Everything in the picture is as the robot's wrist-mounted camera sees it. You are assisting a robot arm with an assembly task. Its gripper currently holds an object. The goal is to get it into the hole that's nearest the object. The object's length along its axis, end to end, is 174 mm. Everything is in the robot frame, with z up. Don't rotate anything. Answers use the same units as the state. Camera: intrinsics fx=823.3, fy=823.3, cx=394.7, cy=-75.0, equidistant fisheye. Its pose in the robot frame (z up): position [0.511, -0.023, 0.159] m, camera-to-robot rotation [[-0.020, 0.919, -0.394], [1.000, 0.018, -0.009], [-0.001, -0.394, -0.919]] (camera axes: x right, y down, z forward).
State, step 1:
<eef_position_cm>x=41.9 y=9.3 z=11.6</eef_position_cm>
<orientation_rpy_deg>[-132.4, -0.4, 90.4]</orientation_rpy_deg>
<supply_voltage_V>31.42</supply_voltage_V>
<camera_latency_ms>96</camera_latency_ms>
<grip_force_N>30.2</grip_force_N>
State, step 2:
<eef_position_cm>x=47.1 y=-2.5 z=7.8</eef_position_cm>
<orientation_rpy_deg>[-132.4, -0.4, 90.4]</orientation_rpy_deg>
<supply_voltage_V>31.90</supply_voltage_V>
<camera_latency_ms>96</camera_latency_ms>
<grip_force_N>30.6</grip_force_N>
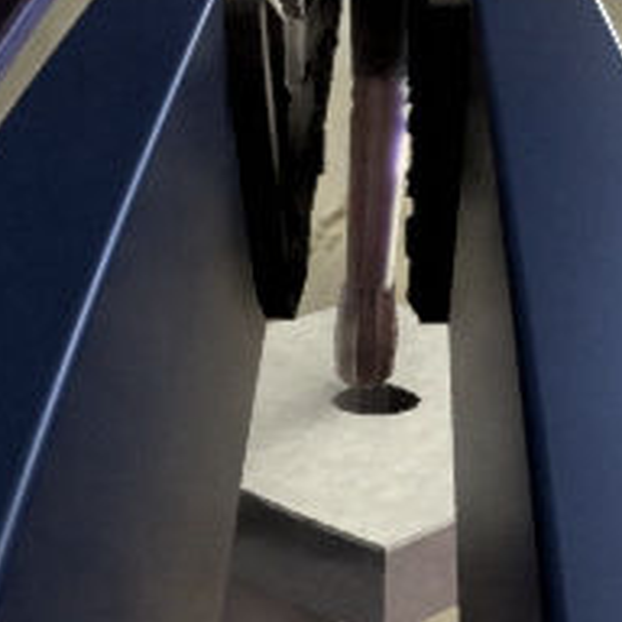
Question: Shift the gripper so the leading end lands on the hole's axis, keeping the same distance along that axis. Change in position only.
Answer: x=0.1 y=0.2 z=0.2

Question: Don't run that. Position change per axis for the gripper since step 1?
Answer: x=5.2 y=-11.8 z=-3.8

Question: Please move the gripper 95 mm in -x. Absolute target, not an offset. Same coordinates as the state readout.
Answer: x=37.6 y=-2.5 z=7.8
